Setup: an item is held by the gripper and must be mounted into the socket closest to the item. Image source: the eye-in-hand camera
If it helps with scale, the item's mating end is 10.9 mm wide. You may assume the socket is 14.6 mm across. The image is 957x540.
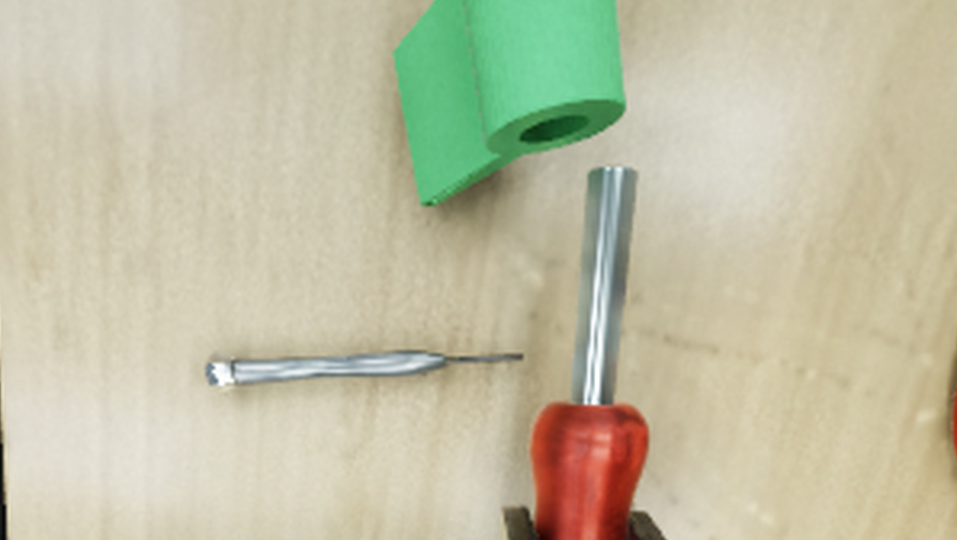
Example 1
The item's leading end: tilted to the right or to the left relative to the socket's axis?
right
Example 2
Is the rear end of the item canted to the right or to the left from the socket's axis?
left
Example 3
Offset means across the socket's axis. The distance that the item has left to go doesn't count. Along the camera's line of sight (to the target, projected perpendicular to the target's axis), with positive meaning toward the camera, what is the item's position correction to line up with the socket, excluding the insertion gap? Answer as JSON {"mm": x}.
{"mm": 8}
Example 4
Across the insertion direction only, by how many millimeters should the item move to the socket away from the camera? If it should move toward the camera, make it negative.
-8 mm
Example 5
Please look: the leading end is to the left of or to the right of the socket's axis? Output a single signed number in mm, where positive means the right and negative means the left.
11
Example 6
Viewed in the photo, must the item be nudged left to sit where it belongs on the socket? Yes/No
Yes
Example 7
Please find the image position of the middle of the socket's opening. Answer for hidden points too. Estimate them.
(553, 129)
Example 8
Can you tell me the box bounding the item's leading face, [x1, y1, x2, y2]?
[587, 165, 638, 177]
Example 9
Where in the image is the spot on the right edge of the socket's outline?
(590, 119)
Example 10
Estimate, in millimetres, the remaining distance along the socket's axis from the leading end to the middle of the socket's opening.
9 mm
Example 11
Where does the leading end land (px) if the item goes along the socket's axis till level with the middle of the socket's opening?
(608, 126)
